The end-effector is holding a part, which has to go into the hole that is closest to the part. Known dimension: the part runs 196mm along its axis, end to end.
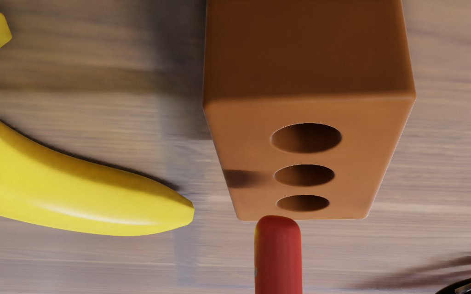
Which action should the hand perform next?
Swing the part's rear end 4.8 degrees to the right, pivoting on its leading end. Move the part 9 mm to the right and 1 mm toward the viewer. Then slide it straight in.
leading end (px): (277, 217)
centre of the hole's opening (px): (303, 176)
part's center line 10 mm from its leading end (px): (275, 247)
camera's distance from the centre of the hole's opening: 17.6 cm
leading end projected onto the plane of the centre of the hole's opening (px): (276, 178)
